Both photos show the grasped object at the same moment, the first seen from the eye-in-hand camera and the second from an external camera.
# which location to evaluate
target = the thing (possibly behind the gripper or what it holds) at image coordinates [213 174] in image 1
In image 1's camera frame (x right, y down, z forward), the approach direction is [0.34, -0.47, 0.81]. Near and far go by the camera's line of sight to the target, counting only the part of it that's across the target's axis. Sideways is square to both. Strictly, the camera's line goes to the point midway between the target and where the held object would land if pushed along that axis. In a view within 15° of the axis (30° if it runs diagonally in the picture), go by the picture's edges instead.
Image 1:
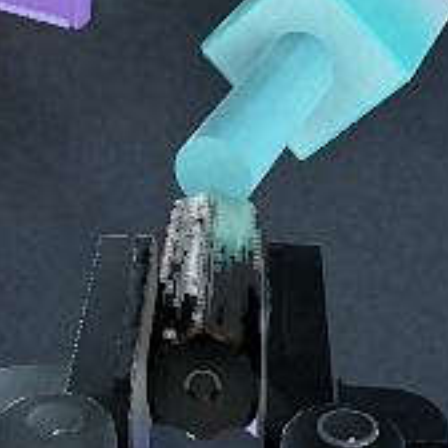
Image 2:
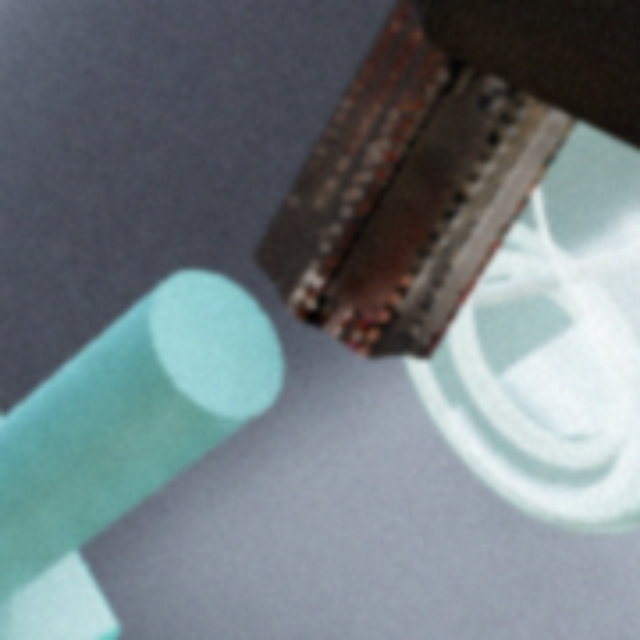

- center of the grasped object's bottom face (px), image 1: (212, 239)
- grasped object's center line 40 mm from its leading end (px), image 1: (203, 367)
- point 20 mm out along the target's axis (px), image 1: (160, 241)
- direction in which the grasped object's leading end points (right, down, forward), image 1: [0.02, -0.36, 0.93]
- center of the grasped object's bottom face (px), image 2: (348, 288)
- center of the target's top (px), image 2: (217, 342)
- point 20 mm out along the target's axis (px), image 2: (384, 209)
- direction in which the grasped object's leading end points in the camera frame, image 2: [-0.42, 0.83, 0.37]
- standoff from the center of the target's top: 8.2 mm
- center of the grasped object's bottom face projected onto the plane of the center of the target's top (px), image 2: (283, 339)
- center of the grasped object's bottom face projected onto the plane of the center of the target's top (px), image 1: (232, 212)

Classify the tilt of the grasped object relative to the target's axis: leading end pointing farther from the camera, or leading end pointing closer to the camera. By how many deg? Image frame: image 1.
farther, 18°

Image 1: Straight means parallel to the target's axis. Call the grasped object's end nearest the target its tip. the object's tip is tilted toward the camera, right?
no

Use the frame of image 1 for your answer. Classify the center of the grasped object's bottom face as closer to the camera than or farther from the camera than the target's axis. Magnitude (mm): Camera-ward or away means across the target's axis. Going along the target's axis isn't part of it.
farther, 3.2 mm

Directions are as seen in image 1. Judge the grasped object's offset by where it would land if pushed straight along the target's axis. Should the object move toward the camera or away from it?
toward

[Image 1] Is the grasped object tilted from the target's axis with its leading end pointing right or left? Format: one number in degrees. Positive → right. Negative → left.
-11

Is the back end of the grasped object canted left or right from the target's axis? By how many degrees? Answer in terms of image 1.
right, 11°

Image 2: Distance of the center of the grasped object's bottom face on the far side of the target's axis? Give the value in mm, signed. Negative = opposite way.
+5.8

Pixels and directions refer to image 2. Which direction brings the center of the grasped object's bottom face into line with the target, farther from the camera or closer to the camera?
closer
